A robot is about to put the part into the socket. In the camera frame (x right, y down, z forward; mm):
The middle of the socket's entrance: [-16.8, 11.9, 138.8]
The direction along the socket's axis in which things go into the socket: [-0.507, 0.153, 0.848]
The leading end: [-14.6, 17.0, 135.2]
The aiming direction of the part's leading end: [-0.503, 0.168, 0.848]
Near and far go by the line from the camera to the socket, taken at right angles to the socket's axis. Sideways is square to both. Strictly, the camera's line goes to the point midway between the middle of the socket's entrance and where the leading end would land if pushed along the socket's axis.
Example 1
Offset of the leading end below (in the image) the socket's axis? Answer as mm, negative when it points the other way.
6
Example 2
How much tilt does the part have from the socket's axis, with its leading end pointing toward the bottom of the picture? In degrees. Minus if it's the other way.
1
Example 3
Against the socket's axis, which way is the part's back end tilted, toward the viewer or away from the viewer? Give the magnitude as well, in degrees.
0°
